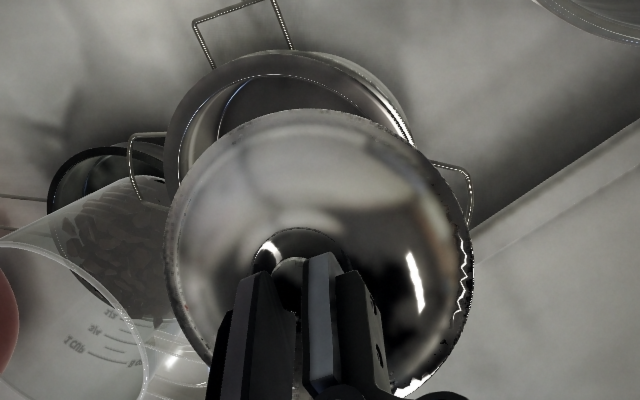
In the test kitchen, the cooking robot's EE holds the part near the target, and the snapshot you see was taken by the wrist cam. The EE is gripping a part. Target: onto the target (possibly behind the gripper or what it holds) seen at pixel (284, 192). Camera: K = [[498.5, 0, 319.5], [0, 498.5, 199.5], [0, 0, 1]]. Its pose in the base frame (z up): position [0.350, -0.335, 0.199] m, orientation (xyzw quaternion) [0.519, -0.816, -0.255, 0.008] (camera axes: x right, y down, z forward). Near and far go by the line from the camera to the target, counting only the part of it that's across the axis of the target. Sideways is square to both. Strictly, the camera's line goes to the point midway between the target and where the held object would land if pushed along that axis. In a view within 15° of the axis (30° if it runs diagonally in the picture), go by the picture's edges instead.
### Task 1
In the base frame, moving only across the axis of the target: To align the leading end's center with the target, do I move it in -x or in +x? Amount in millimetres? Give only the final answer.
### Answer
+x, 14.5 mm
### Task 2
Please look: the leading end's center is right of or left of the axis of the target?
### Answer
Right
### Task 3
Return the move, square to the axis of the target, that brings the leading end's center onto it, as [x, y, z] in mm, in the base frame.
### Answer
[14.5, 15.1, 0.0]
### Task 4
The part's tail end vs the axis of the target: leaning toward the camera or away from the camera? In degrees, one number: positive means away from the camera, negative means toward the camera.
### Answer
-17
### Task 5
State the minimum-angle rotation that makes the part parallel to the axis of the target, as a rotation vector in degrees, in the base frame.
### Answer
[-11, -14, 0]
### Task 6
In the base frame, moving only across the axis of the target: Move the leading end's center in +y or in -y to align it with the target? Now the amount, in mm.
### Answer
+y, 15.1 mm
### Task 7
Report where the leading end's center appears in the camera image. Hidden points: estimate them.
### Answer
x=309, y=269
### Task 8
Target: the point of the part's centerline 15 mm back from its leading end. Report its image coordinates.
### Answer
x=297, y=285
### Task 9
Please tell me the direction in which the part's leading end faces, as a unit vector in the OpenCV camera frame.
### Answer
[0.19, -0.14, 0.97]
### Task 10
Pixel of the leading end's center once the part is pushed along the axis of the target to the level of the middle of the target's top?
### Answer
x=337, y=212
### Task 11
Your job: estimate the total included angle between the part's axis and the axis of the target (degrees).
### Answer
18°
